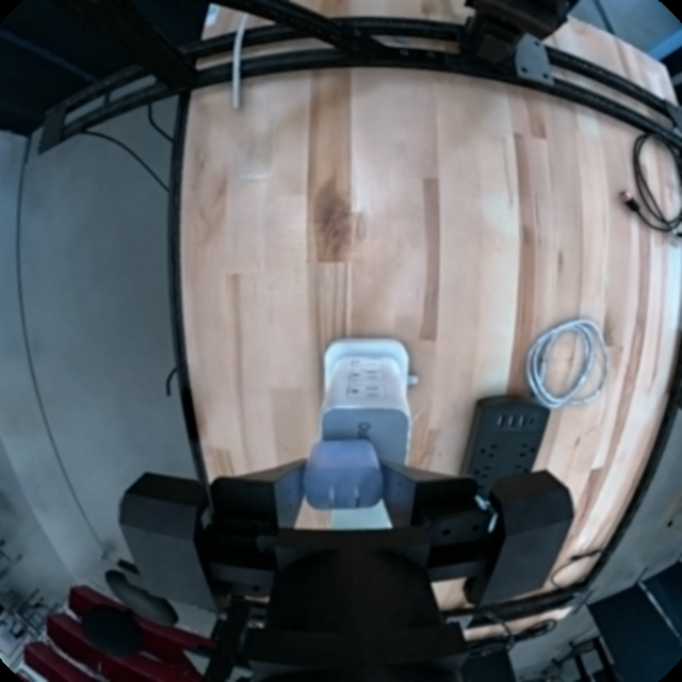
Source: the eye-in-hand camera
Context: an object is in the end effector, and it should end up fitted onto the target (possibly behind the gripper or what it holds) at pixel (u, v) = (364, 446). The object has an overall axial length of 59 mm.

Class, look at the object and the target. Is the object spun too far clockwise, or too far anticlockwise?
anticlockwise
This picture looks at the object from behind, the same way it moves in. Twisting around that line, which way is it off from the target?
Counterclockwise.
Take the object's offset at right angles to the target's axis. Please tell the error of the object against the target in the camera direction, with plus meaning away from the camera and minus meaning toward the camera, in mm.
+7.0 mm
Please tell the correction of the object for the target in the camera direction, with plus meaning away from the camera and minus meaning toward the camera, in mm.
-7.0 mm
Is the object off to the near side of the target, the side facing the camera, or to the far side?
far
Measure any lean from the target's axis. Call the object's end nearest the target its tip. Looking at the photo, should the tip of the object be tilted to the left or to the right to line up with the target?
To the right.
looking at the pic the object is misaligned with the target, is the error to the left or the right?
to the left
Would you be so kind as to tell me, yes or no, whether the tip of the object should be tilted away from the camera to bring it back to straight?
No
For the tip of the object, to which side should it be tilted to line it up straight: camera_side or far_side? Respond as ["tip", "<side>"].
["tip", "camera_side"]
